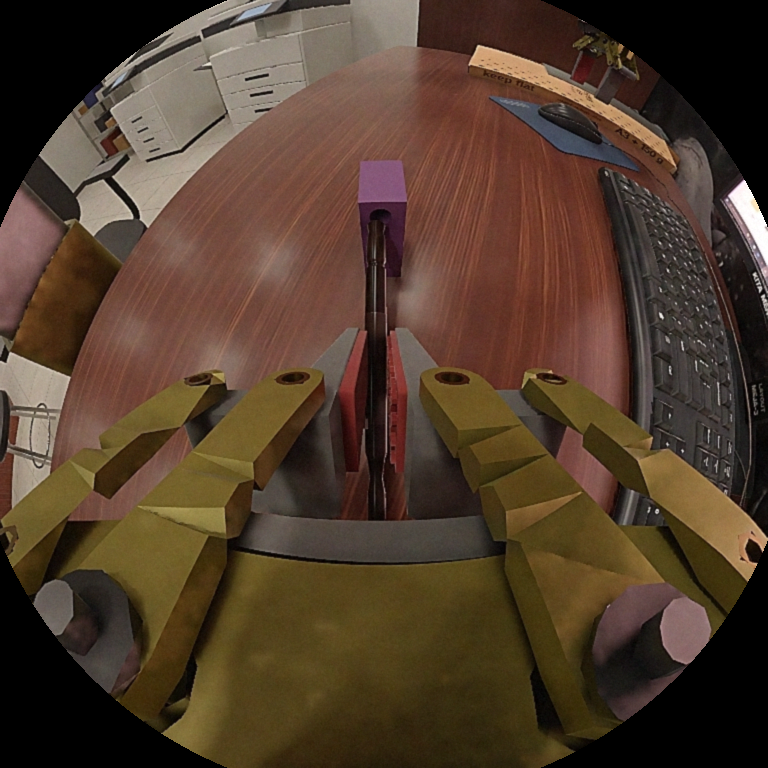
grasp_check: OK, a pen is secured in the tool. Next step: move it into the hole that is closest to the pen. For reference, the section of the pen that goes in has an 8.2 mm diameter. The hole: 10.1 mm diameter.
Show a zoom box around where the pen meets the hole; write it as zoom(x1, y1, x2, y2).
zoom(300, 180, 400, 280)
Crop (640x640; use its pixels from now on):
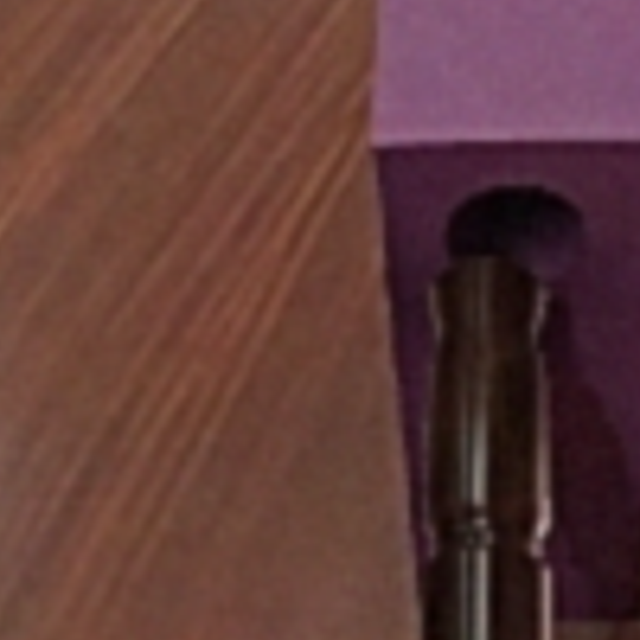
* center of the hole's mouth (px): [515, 236]
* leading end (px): [487, 281]
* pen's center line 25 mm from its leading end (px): [485, 589]
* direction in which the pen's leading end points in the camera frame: [0.00, -1.00, 0.02]
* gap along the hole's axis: 2 mm
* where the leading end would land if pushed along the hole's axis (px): [487, 266]
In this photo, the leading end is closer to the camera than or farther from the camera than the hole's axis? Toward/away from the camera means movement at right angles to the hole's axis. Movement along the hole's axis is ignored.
farther
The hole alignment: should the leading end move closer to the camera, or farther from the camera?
closer
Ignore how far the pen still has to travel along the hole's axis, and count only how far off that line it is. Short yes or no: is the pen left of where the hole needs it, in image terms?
Yes
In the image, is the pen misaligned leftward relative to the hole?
Yes
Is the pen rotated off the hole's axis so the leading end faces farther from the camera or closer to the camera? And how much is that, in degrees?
closer, 13°
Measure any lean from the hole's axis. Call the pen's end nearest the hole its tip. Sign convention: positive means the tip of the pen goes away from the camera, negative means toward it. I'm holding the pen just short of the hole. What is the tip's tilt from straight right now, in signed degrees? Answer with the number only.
-13
